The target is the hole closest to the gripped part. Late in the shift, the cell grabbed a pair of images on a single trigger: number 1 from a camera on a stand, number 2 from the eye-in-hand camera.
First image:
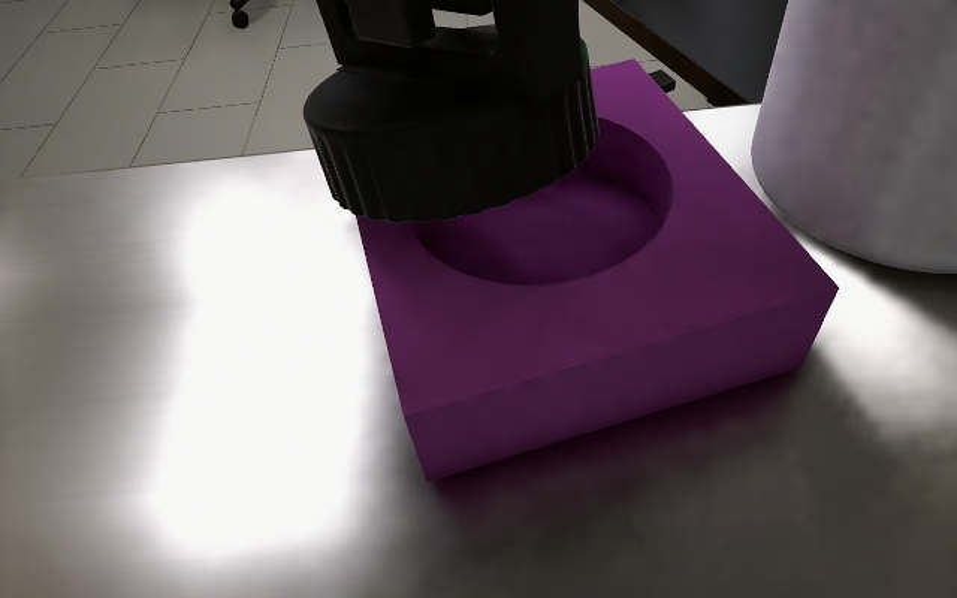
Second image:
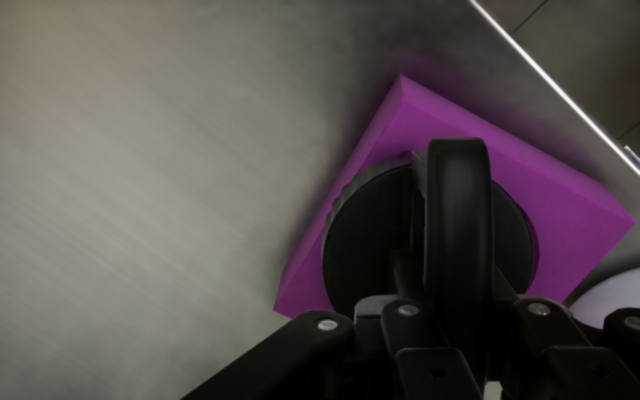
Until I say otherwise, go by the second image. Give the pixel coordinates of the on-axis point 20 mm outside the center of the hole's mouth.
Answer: (451, 292)
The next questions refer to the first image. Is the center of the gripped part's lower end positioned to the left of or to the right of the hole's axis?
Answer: Left
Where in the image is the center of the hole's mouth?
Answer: (535, 186)
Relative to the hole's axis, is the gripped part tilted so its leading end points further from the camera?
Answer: No
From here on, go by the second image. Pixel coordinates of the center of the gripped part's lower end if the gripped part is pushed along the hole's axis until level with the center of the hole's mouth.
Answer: (415, 229)
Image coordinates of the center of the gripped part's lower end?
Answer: (418, 245)
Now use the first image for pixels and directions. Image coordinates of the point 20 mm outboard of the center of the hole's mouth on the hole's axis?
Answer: (533, 121)
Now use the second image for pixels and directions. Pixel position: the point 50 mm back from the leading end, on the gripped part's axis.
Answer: (446, 303)
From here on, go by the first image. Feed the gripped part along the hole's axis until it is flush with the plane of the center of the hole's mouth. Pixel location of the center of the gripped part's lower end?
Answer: (466, 187)
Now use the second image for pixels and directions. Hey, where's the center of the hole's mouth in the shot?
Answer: (445, 261)
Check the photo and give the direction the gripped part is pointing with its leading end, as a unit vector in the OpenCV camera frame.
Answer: [0.01, -0.24, 0.97]
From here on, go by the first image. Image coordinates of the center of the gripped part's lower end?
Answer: (461, 152)
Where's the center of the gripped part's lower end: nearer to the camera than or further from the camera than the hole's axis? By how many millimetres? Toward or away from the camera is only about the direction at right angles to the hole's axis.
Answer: Further, 2.3 mm
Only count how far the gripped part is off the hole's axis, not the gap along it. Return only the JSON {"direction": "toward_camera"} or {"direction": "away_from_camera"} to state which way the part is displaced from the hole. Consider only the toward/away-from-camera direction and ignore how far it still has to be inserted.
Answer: {"direction": "away_from_camera"}
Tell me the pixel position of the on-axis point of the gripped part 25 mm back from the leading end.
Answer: (438, 53)
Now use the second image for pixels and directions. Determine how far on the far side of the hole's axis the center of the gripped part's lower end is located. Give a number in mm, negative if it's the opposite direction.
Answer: -16.2
